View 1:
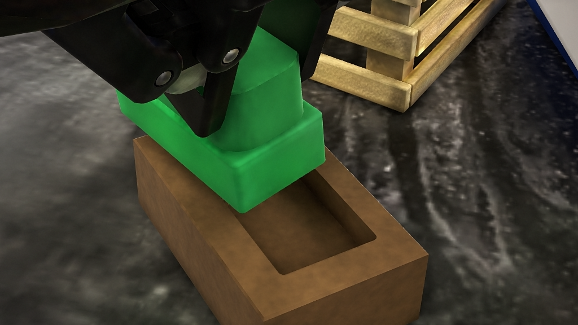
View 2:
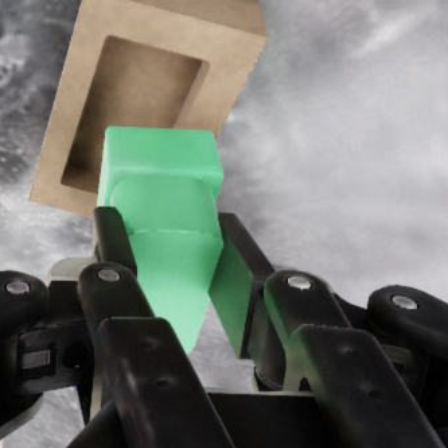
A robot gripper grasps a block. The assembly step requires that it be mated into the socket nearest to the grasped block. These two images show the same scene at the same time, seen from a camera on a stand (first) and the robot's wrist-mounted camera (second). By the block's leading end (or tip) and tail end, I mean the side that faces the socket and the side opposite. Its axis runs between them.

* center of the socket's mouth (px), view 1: (276, 191)
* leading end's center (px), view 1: (219, 134)
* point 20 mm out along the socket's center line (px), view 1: (277, 139)
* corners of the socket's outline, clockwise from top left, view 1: (183, 149), (272, 121), (378, 238), (281, 276)
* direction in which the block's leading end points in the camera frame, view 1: [0.08, 0.73, 0.68]
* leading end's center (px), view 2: (145, 203)
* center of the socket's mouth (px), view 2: (128, 129)
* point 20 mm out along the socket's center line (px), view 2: (124, 170)
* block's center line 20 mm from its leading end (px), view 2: (151, 251)
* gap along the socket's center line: 15 mm
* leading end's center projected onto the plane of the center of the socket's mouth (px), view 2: (147, 171)
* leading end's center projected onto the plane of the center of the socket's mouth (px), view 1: (220, 174)
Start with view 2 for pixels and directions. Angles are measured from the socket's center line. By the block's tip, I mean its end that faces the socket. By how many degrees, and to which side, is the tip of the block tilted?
7° to the left
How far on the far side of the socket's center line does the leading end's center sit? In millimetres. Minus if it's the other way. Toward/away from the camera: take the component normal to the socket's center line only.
+18
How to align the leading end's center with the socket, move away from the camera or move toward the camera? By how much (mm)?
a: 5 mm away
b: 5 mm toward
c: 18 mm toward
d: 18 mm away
c
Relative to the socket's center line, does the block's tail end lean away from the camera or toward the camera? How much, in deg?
1° away
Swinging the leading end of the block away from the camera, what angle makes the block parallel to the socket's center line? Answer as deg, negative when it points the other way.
+1
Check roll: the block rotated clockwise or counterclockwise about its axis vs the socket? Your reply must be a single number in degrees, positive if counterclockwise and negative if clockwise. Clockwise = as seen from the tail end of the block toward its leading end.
+10
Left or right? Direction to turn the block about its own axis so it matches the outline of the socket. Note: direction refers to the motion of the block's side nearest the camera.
right
